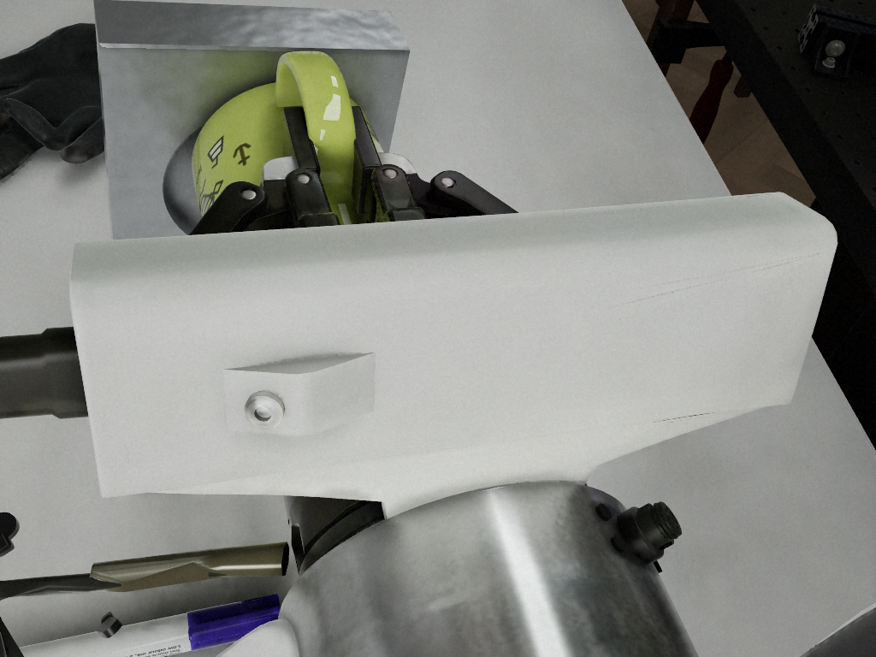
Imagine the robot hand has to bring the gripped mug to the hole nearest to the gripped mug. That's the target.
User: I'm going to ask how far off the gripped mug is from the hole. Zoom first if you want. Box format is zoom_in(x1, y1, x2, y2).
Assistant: zoom_in(120, 0, 600, 480)
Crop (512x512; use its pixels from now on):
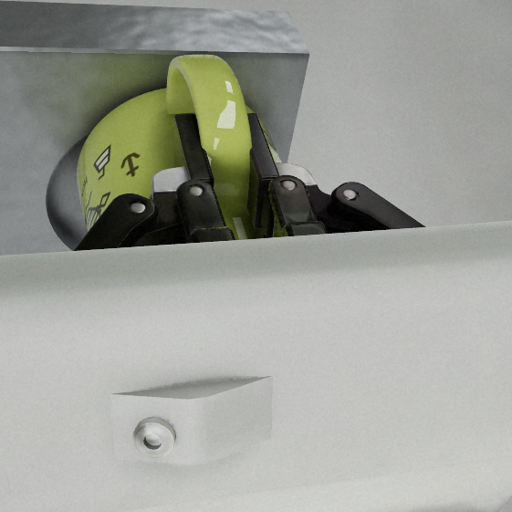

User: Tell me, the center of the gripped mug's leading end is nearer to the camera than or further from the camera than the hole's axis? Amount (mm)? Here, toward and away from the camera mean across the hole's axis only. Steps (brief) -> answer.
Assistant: Leading end at (177, 171), hole at (147, 198)
Gap along the axis ≈ 2.7 mm
Pushed straight in, it lands at (176, 167)
Its miss has a component of 22.9 px nearer to the camera
Scale that way ≈ 1.82 px/mm
Offset = 22.9 / 1.82 = 12.6 mm
So: 12.6 mm nearer

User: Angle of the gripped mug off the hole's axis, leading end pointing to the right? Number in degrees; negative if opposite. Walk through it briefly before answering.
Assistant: Leading end at (177, 171)
10 mm back along its center line: (182, 186)
If it were straight, that would be at (182, 186)
The difference has a component of 0.2 px to the left
At about 2.41 px/mm, that's 0.2 / 2.41 = 0.1 mm
Its rear end leans asin(0.1 / 10) = 1° that way, so its leading end points to the right
So: 1

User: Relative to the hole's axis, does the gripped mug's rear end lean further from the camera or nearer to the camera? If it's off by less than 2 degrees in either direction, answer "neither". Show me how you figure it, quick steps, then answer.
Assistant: Leading end at (177, 171)
10 mm back along its center line: (182, 186)
If it were straight, that would be at (182, 186)
The difference has a component of 0.1 px nearer to the camera
At about 1.86 px/mm, that's 0.1 / 1.86 = 0.1 mm
Its rear end leans asin(0.1 / 10) = 1° that way, so its leading end points further from the camera
So: neither

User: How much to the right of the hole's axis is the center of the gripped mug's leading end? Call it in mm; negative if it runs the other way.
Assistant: 15.7

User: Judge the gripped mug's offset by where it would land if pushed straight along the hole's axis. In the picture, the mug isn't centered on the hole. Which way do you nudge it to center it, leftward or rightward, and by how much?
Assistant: Leftward, 15.7 mm
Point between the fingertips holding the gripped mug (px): (214, 137)
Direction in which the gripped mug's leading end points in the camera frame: [-0.29, -0.74, 0.61]
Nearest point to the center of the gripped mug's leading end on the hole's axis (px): (148, 202)
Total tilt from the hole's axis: 1 degree
